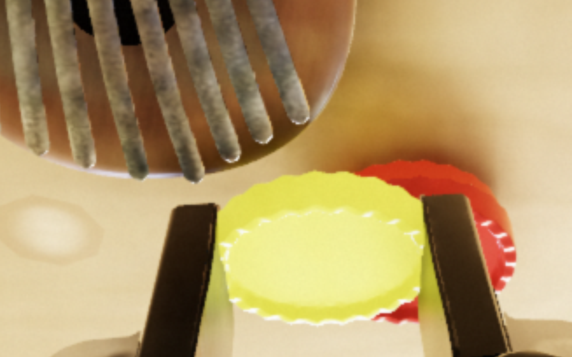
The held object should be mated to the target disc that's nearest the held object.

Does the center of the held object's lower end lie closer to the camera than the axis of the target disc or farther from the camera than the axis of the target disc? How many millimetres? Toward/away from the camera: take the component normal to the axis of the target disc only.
15.9 mm closer
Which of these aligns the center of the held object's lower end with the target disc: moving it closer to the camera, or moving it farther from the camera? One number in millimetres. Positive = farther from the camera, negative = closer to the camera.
+15.9
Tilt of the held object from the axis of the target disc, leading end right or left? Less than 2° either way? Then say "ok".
ok
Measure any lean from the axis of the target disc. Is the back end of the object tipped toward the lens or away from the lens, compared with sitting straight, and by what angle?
Away from the lens, 6°
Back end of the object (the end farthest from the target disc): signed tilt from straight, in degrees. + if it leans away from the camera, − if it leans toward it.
6°
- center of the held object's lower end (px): [322, 236]
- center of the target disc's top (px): [415, 269]
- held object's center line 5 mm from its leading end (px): [323, 266]
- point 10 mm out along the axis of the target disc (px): [420, 322]
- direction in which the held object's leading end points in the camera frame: [-0.04, -0.85, 0.52]
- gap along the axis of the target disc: 5.0 mm
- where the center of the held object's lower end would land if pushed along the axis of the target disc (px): [322, 209]
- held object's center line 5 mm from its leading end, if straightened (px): [322, 264]
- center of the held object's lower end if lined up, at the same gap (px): [417, 296]
